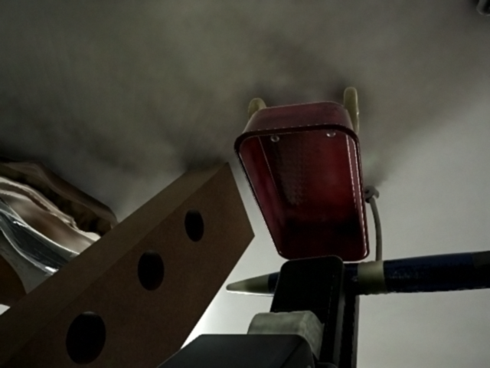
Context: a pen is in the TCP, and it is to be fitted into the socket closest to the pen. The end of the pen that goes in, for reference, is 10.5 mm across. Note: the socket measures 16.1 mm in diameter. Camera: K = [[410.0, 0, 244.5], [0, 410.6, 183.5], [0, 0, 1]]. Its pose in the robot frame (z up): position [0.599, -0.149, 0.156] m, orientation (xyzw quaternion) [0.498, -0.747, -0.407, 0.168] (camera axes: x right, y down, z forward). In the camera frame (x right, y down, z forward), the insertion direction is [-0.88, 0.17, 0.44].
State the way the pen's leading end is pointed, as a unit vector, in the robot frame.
[0.00, 1.00, 0.00]
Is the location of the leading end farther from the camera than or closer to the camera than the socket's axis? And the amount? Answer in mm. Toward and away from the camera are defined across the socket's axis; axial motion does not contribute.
8 mm farther
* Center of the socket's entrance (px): (151, 270)
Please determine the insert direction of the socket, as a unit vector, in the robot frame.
[0.00, 1.00, 0.00]
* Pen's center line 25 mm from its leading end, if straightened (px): (288, 284)
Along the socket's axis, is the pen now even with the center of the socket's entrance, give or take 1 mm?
No
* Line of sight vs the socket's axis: 50 degrees
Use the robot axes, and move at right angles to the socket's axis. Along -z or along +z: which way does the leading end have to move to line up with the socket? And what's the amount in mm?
4 mm -z
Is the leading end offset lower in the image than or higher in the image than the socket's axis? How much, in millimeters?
9 mm lower
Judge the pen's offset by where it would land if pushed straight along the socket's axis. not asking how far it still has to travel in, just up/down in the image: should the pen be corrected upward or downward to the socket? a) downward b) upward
b
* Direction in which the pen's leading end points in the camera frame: [-0.88, 0.17, 0.44]
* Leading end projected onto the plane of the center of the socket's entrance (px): (164, 292)
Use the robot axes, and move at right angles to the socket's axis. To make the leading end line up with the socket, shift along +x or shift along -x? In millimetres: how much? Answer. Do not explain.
11 mm +x
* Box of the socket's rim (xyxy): [137, 250, 164, 290]
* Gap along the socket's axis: 30 mm
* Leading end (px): (227, 288)
